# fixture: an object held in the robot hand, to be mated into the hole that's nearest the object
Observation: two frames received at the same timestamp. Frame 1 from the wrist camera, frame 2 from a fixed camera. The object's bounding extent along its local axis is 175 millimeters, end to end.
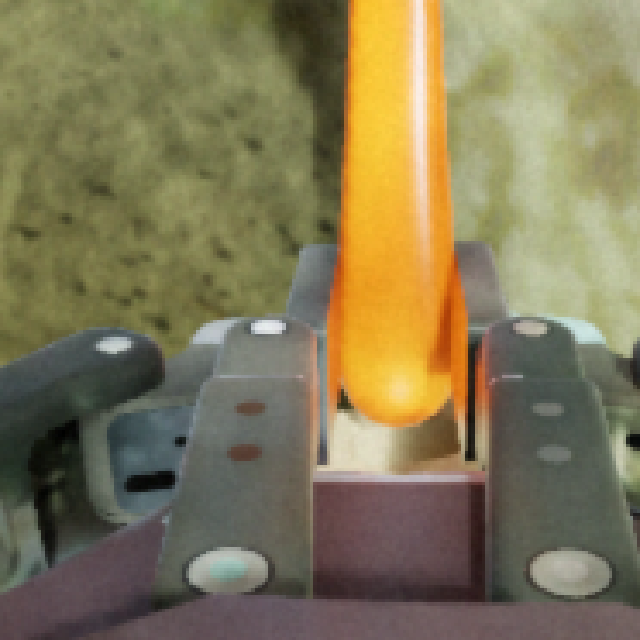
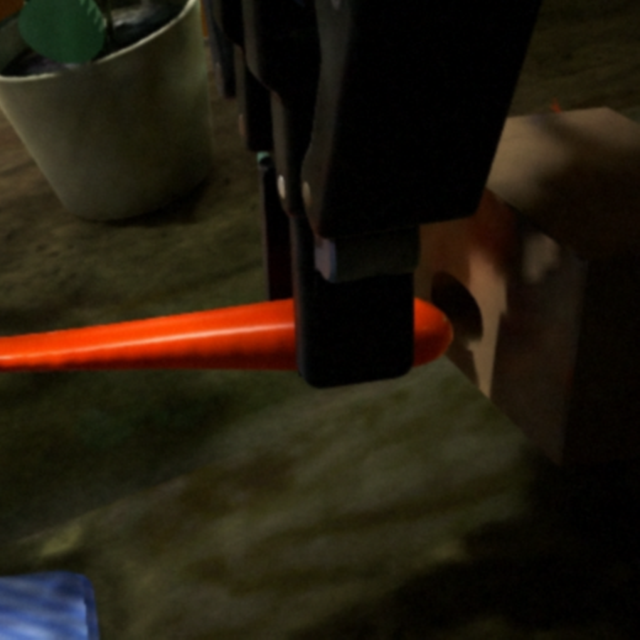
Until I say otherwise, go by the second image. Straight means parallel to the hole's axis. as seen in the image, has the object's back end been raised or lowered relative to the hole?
it's been raised.
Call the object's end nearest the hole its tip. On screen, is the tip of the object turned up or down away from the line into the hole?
down
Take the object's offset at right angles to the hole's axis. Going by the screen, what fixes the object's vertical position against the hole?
Bring it higher
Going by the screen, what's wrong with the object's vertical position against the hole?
It's low
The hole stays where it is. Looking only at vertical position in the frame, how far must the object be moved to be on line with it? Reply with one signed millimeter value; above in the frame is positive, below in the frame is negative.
+3.5 mm
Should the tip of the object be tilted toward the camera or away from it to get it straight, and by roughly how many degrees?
Away from the camera, 4°
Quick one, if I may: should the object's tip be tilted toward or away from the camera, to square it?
Away
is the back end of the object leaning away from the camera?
yes
